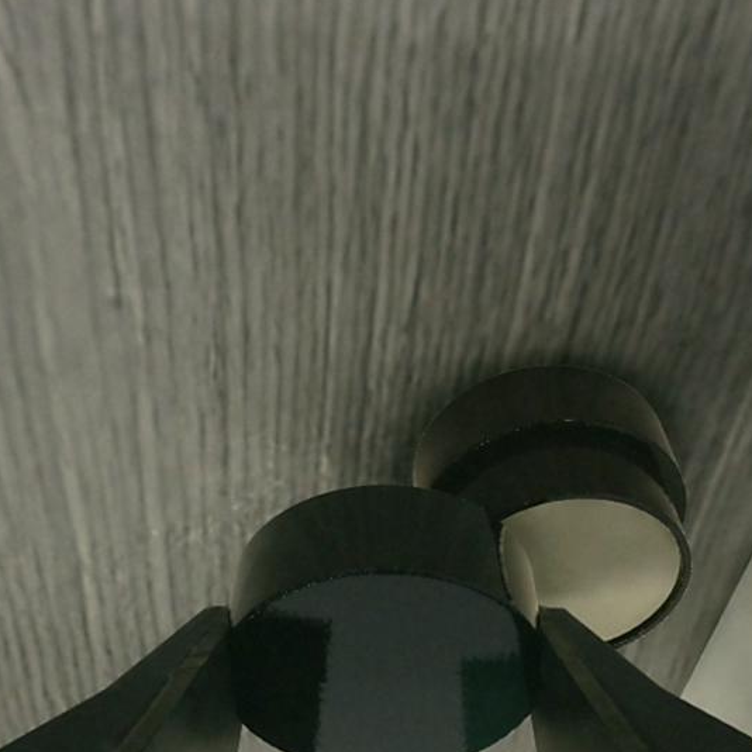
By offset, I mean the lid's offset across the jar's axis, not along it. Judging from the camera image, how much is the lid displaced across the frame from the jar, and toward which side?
28.1 mm toward the left
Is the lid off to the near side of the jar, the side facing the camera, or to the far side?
near
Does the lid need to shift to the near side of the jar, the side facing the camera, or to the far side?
far
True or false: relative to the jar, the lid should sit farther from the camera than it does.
True
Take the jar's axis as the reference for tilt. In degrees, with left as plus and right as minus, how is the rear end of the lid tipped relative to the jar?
+1.6°
